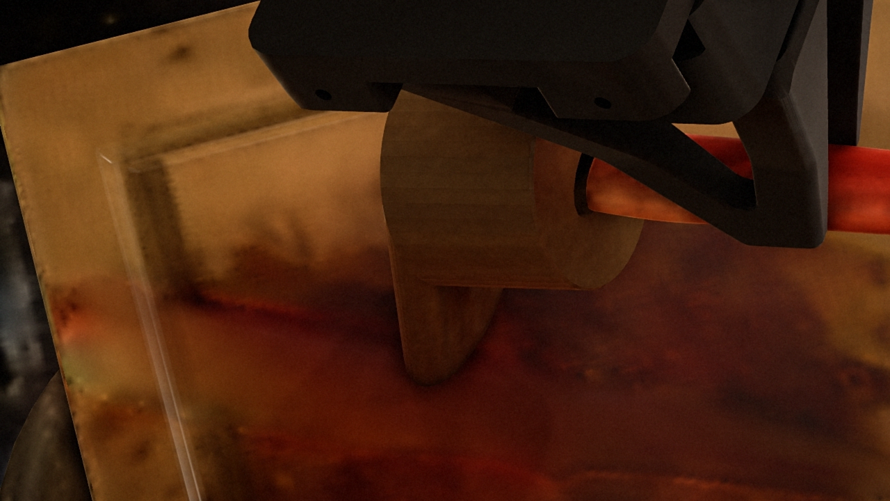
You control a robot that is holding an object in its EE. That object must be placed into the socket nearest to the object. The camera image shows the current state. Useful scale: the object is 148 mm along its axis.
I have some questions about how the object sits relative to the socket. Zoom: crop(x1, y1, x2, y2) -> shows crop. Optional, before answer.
crop(440, 0, 890, 450)
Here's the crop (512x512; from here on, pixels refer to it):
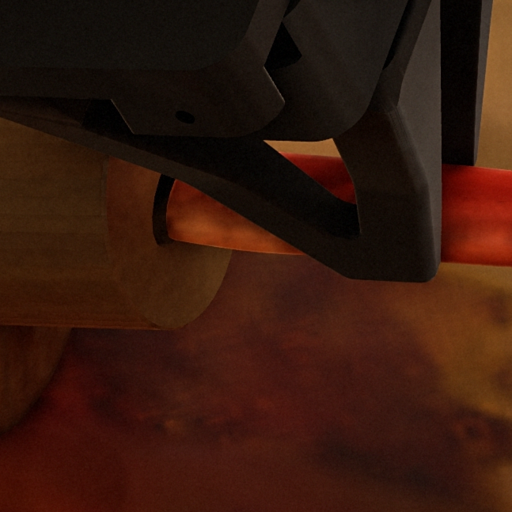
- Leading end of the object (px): [178, 194]
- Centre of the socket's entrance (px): [174, 194]
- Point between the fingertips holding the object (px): [412, 220]
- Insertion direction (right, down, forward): [-0.85, -0.02, 0.53]
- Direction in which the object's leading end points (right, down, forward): [-0.85, -0.07, 0.52]
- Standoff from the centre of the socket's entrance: 0.06 cm
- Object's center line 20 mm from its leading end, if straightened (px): [299, 195]
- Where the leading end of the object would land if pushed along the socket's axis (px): [175, 194]
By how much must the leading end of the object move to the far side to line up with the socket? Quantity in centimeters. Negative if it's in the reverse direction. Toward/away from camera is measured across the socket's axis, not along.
-0.02
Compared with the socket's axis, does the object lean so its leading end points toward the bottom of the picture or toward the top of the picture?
Up
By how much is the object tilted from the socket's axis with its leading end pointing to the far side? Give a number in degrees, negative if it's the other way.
-1
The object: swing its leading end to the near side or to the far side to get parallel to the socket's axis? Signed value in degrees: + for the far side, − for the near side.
1
